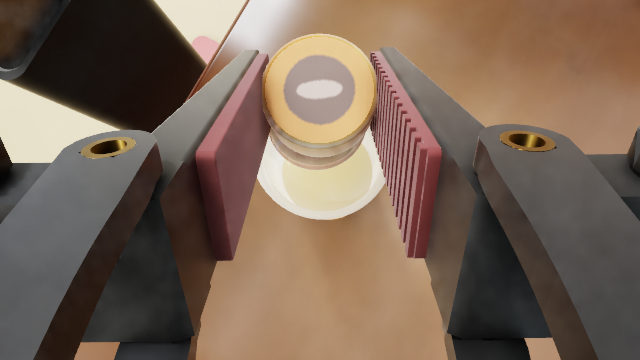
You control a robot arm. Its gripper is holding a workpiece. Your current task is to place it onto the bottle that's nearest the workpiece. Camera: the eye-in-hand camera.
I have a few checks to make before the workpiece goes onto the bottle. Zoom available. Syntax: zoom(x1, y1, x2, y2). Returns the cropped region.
zoom(200, 10, 420, 230)
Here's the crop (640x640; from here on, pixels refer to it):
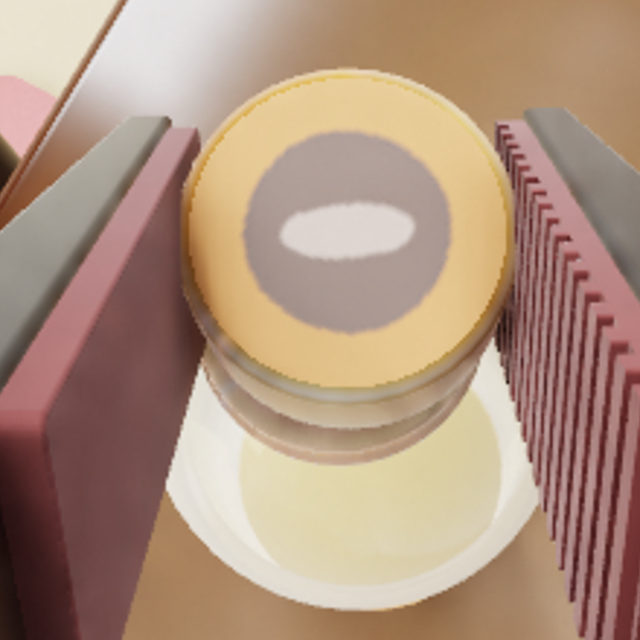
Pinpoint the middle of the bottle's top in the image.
x=337, y=308
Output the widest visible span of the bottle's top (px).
290
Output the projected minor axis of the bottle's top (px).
278
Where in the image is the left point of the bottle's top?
x=194, y=332
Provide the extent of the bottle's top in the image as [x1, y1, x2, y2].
[195, 170, 481, 450]
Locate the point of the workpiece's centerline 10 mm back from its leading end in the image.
x=347, y=243
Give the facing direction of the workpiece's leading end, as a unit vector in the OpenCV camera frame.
[0.01, 0.09, 1.00]
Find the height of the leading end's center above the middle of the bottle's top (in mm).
13
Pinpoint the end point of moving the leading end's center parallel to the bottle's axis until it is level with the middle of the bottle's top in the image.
x=354, y=307
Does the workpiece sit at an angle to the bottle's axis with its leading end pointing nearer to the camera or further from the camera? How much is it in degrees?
1.1° further
